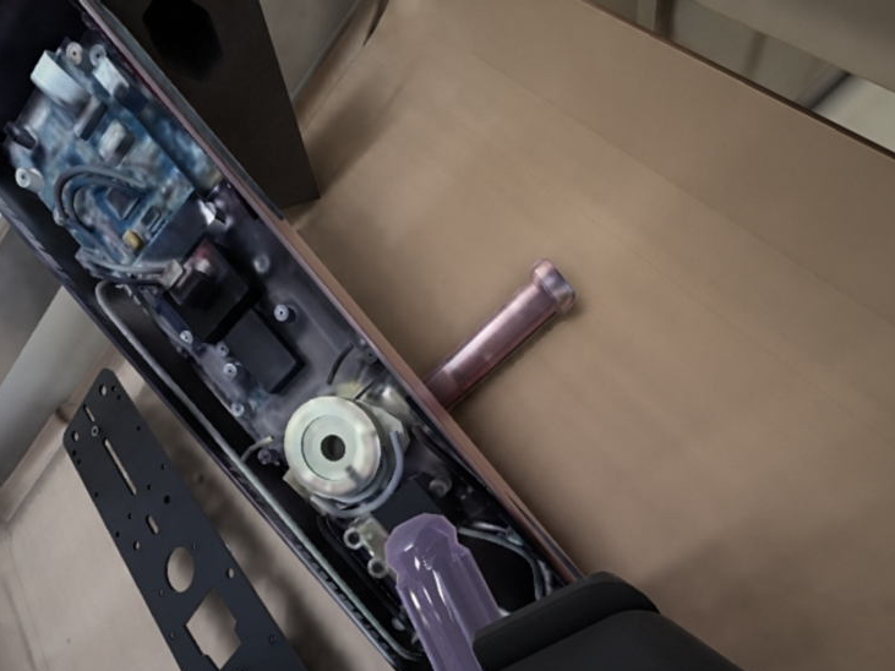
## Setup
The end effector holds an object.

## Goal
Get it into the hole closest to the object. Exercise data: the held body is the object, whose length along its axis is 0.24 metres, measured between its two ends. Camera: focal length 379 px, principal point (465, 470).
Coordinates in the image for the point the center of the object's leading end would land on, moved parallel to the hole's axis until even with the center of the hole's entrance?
(192, 46)

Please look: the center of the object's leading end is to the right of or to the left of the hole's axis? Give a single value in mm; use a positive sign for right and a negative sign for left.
1

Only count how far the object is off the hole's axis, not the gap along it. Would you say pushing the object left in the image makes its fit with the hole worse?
No

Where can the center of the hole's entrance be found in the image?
(185, 39)

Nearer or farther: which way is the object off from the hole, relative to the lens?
Farther

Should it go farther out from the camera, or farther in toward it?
Farther in toward the camera, 3 mm.

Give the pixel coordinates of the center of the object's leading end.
(409, 521)

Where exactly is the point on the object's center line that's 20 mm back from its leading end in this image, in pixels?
(439, 583)

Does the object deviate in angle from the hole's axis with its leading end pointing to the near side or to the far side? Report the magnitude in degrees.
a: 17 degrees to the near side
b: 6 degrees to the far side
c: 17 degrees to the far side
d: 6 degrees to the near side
d
